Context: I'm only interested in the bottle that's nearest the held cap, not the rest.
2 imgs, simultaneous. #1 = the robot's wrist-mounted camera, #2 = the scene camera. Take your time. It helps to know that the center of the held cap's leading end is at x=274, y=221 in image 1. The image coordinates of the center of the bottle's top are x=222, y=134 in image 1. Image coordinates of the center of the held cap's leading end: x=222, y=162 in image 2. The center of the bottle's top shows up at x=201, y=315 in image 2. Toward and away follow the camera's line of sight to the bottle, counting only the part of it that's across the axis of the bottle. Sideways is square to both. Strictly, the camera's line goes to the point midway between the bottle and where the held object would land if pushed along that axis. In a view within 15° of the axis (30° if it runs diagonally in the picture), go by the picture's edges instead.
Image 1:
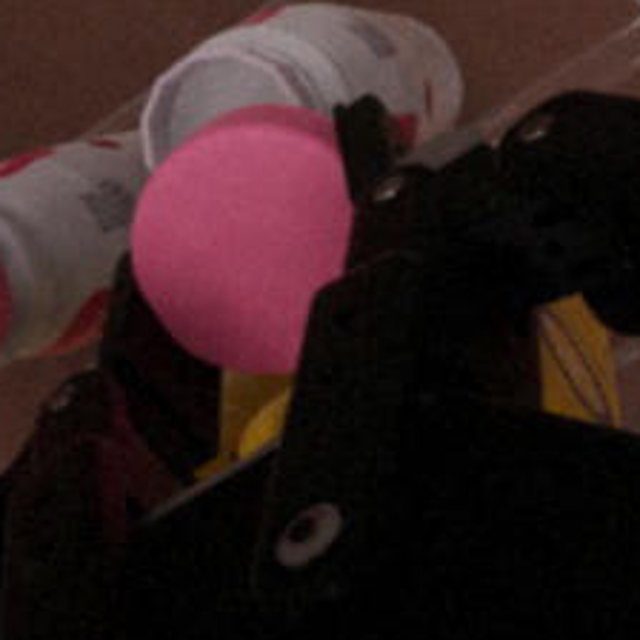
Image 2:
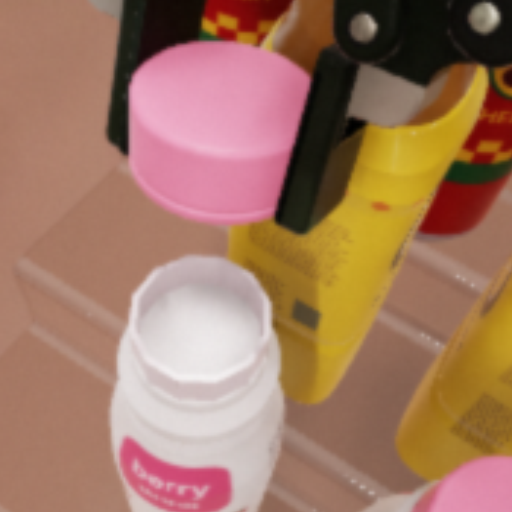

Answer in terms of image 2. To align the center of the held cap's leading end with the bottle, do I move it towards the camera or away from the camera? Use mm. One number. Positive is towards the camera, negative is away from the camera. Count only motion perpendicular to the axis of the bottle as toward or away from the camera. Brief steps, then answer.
Image 2: leading end at x=222, y=162, bottle at x=201, y=315
Image 1: leading end at x=274, y=221, bottle at x=222, y=134
Let g be the gap along the axis, d the offset away from image 2's camera, and s the offset to the right in image 2
s ≈ 3.2 mm
In image 2 it looks 33.2 mm out along the axis: 0.46 g + 0.89 d - 0.02 s = 33.2
In image 1 it looks -4.5 mm out along the axis: 0.32 g - 0.74 d + 0.59 s = -4.5
Solving: g = 30.3 mm, d = 21.7 mm
Final answer: 21.7
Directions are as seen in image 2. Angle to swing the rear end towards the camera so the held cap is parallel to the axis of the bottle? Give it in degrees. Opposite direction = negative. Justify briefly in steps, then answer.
Leading end at x=222, y=162
10 mm back along its center line: x=225, y=126
If it were straight, that would be at x=223, y=131
The difference has a component of 5.6 px away from the camera
At about 3.55 px/mm, that's 5.6 / 3.55 = 1.6 mm
Its rear end leans asin(1.6 / 10) = 9° that way, so its leading end points towards the camera
Final answer: 9
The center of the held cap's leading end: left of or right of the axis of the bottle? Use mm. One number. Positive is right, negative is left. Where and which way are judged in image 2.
3.2
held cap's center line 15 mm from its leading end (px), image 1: x=261, y=246
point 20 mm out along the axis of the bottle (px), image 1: x=187, y=144
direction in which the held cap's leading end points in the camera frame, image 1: [0.10, -0.18, 0.98]
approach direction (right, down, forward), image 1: [0.23, -0.09, 0.97]
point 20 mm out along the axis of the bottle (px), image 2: x=202, y=271
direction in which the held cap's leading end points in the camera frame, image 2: [-0.14, 0.69, 0.71]
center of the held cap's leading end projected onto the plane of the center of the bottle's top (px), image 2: x=217, y=239
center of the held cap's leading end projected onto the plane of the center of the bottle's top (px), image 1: x=315, y=196
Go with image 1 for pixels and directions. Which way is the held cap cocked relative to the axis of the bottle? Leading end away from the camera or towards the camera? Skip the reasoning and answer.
away
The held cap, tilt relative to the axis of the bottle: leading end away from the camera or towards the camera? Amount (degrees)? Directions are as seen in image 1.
away, 5°
